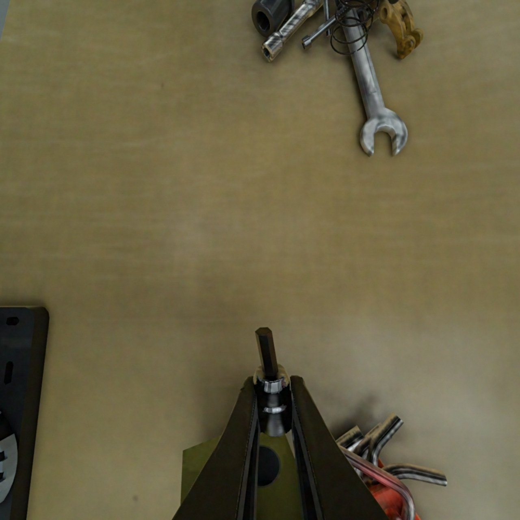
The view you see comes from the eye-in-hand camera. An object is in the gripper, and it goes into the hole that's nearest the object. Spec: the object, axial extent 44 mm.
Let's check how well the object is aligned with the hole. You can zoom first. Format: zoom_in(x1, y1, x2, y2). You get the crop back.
zoom_in(180, 290, 410, 520)
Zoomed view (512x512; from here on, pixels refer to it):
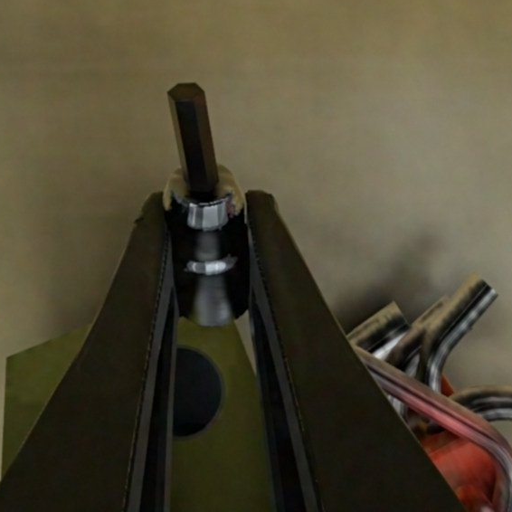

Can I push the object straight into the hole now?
Not yet. Move the object 9.0 mm to the left and 2.1 mm further from the camera. Then slide it straight in.
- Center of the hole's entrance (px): (180, 387)
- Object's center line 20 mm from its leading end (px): (201, 205)
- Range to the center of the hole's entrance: 13.7 cm
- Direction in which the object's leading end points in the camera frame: [0.10, 0.95, 0.29]
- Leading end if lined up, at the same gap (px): (162, 288)
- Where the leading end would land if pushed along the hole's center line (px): (224, 388)
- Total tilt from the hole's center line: 1 deg
